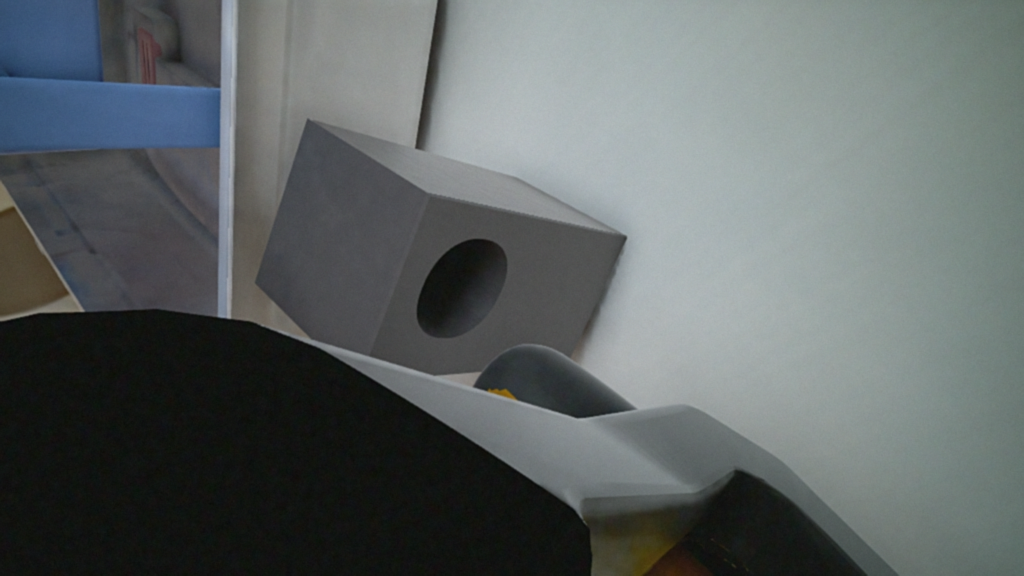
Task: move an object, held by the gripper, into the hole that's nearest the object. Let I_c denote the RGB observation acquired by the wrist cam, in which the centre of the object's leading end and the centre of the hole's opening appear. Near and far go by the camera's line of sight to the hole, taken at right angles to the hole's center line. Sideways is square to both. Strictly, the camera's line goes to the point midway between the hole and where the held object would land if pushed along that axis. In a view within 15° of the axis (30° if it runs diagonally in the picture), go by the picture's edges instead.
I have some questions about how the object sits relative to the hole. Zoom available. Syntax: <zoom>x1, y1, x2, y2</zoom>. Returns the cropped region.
<zoom>80, 86, 570, 576</zoom>
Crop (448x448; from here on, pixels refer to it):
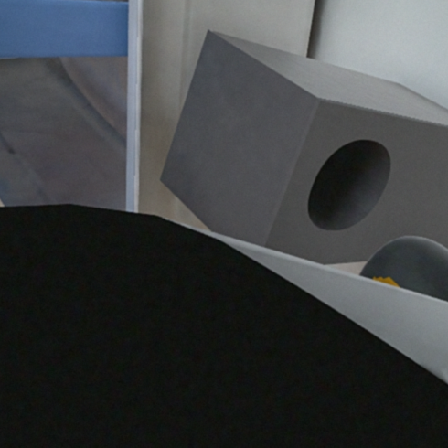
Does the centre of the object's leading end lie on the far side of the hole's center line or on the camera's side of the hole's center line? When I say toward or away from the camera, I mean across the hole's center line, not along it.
Camera's side
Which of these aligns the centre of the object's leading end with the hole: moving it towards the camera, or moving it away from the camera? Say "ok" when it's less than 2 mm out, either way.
Away
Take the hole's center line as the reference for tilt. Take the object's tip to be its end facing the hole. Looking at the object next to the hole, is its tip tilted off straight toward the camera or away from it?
Its tip is tilted off toward the camera.
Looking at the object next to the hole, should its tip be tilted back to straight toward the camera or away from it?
Its tip should be tilted back away from the camera.
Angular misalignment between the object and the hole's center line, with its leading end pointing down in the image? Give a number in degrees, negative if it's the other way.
-4.2
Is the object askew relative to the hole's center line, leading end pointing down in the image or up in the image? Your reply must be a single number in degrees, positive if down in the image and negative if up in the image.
-4.2
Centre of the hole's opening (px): [351, 186]
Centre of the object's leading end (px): [379, 263]
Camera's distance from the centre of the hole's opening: 10.8 cm
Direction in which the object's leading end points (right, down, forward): [-0.68, -0.56, 0.47]
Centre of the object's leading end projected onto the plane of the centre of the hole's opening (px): [294, 194]
